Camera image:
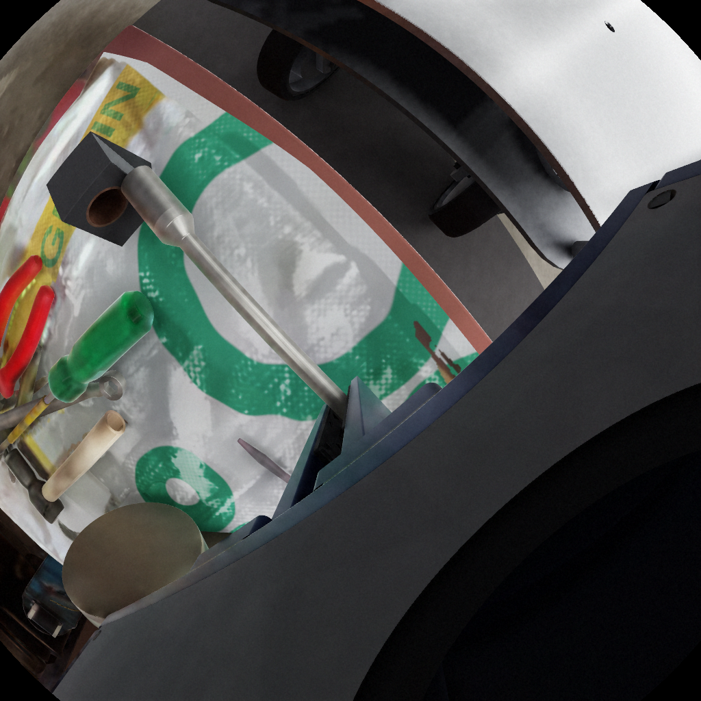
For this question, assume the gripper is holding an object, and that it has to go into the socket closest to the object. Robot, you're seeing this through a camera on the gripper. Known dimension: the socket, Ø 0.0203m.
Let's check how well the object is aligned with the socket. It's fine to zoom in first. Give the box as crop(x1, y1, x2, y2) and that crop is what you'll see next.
crop(60, 90, 230, 260)
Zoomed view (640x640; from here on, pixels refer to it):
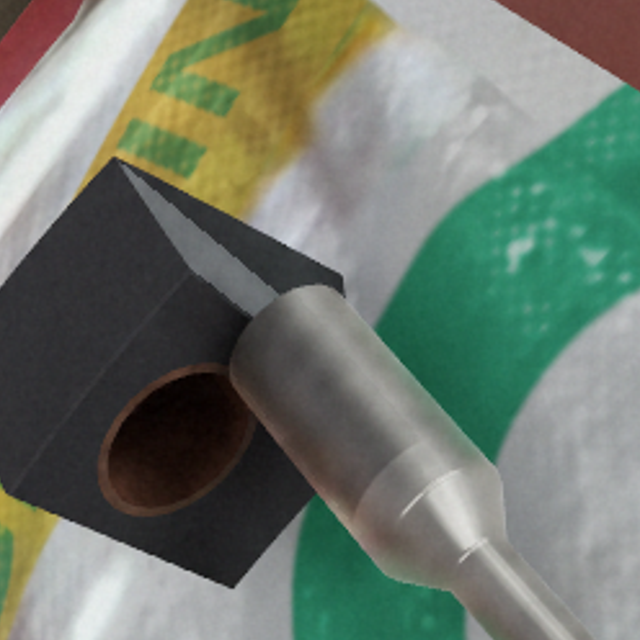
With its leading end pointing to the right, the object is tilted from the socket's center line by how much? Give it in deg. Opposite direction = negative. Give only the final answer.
-2
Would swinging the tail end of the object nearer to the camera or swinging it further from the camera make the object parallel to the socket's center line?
nearer
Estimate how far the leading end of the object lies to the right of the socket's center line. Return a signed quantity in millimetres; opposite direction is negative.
18
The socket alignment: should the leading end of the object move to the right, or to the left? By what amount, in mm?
18 mm left
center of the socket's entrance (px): (179, 441)
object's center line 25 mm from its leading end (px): (388, 461)
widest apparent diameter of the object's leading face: 142 px
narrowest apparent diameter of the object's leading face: 81 px
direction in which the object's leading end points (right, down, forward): [-0.67, -0.72, -0.16]
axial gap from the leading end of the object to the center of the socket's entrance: 3 mm
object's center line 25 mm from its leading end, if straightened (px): (375, 454)
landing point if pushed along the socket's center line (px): (277, 328)
